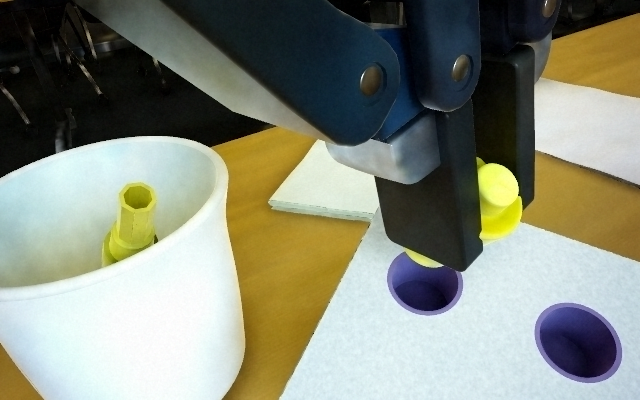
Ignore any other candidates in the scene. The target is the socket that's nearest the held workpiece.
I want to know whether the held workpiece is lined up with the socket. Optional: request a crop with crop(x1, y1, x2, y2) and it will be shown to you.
crop(290, 80, 600, 390)
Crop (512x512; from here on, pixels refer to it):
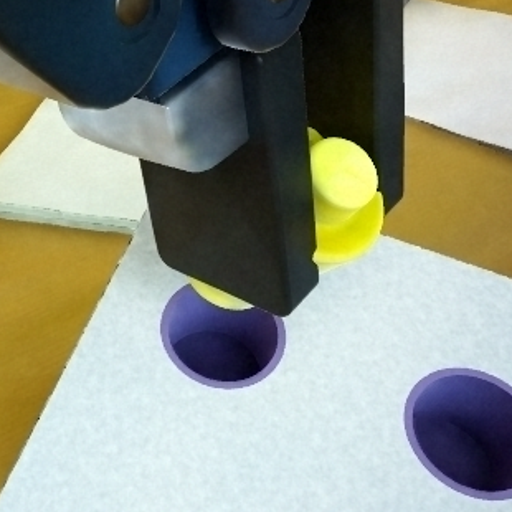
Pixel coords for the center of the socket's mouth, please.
(222, 330)
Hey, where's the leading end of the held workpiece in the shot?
(228, 259)
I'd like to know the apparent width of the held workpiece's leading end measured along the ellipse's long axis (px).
106 px
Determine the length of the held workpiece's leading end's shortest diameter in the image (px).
88 px
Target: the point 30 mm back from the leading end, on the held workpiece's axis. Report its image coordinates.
(336, 177)
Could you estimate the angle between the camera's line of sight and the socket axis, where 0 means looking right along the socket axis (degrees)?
27°
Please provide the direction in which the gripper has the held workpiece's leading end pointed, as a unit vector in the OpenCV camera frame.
[-0.24, 0.40, 0.88]
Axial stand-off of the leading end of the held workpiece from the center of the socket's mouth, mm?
22 mm
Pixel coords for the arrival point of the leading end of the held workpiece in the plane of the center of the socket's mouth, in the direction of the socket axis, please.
(214, 324)
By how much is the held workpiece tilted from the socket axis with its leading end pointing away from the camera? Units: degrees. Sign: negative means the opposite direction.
+5
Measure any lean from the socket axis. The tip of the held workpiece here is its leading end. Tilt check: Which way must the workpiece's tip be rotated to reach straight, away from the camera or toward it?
The tip must be rotated 5° toward the camera.
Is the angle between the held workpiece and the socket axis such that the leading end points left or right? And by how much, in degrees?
left, 20°
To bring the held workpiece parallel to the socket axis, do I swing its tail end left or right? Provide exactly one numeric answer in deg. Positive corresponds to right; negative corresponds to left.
-20
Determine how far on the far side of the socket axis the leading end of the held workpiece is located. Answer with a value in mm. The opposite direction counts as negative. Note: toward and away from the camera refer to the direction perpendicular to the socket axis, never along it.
+1
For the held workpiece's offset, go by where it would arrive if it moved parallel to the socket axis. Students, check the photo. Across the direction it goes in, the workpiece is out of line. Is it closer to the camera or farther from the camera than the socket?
Farther
